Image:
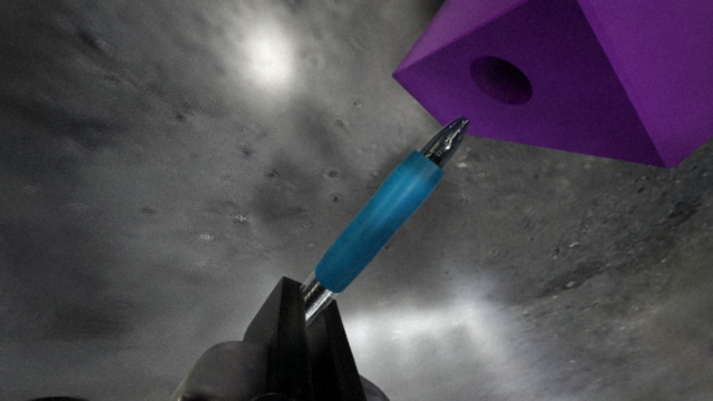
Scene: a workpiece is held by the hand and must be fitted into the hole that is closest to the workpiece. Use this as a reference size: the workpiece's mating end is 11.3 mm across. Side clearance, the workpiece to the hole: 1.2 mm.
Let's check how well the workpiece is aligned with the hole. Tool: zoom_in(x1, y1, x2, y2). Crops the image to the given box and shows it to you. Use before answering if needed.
zoom_in(330, 20, 600, 290)
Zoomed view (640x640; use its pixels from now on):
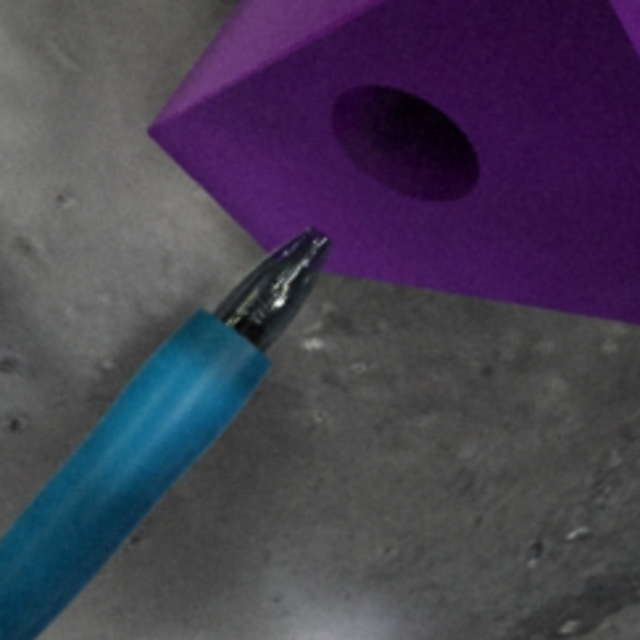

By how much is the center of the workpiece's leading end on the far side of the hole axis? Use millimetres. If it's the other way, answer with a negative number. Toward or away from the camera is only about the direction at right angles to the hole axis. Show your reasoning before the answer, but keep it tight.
Leading end at [320, 236], hole at [398, 147]
Gap along the axis ≈ 7.5 mm
Pushed straight in, it lands at [378, 169]
Its miss has a component of 29.2 px away from the camera
Scale that way ≈ 6.17 px/mm
Offset = 29.2 / 6.17 = 4.7 mm
Final answer: +4.7

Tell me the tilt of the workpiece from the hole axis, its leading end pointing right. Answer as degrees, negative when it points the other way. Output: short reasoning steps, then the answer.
Leading end at [320, 236]
50 mm back along its center line: [21, 589]
If it were straight, that would be at [19, 585]
The difference has a component of 4.0 px right
At about 8.34 px/mm, that's 4.0 / 8.34 = 0.5 mm
Its rear end leans asin(0.5 / 50) = 1° that way, so its leading end points left
Final answer: -1

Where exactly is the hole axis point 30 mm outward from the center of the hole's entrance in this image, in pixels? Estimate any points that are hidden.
[167, 416]

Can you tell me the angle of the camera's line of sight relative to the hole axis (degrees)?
64°

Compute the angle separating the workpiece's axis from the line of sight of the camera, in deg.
72°

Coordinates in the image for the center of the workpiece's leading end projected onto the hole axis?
[333, 223]

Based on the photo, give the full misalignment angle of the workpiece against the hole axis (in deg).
1°
